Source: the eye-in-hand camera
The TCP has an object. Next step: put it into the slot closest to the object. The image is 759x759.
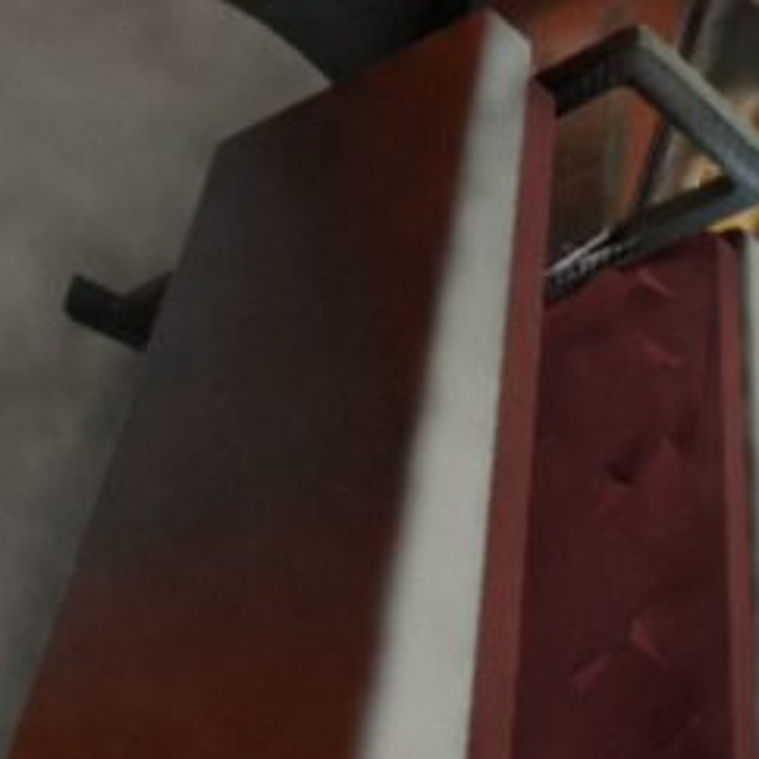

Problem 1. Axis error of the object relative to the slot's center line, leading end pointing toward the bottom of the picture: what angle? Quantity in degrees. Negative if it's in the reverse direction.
1
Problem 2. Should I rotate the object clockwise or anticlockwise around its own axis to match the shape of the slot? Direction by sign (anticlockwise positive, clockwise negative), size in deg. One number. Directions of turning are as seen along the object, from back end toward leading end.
1
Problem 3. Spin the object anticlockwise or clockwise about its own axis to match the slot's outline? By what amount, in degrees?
Anticlockwise, 1°
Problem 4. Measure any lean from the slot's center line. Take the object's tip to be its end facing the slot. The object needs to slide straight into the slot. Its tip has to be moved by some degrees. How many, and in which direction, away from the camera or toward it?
7 degrees, away from the camera.
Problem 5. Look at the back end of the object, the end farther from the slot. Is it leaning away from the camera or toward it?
Away
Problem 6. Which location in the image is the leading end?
(193, 360)
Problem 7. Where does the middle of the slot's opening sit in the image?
(168, 342)
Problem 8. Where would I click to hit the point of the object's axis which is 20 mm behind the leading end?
(395, 262)
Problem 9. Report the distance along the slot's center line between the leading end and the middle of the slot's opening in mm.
2.2 mm
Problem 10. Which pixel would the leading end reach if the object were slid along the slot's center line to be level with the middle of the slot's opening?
(176, 368)
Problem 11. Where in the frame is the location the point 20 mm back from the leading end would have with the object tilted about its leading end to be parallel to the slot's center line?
(375, 280)
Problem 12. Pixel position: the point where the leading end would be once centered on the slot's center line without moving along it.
(185, 334)
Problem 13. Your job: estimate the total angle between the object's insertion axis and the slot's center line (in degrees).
7°
